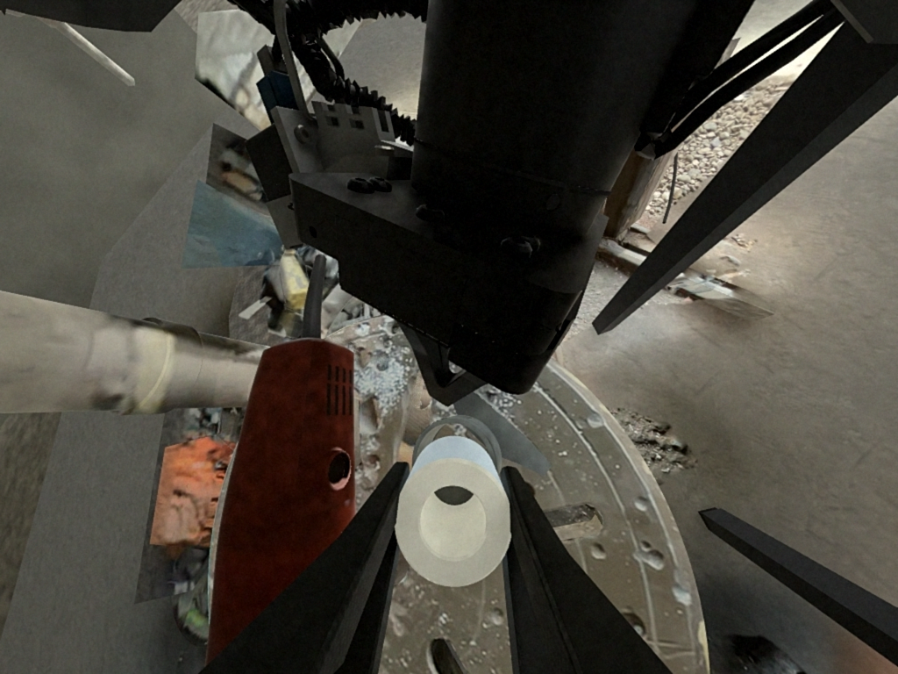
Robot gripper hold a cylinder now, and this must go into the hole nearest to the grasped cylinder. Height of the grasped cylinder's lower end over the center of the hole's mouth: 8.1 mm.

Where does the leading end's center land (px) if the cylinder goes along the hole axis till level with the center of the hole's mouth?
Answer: [459, 473]
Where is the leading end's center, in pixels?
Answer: [454, 478]
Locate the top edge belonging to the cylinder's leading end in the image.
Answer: [453, 435]
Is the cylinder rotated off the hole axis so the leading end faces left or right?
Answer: Left
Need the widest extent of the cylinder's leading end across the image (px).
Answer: 90
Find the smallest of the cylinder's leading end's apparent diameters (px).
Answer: 83
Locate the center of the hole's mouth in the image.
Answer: [452, 464]
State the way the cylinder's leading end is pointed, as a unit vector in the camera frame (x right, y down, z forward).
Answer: [0.03, 0.15, 0.99]
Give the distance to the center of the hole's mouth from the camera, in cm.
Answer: 13.0 cm
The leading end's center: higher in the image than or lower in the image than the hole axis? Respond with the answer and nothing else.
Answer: Lower
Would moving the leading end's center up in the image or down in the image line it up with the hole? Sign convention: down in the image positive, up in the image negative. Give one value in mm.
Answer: -3.6
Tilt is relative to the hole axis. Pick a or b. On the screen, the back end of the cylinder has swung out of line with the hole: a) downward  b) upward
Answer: a
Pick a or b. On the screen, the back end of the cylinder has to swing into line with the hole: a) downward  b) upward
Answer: b
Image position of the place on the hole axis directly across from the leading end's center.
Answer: [447, 468]
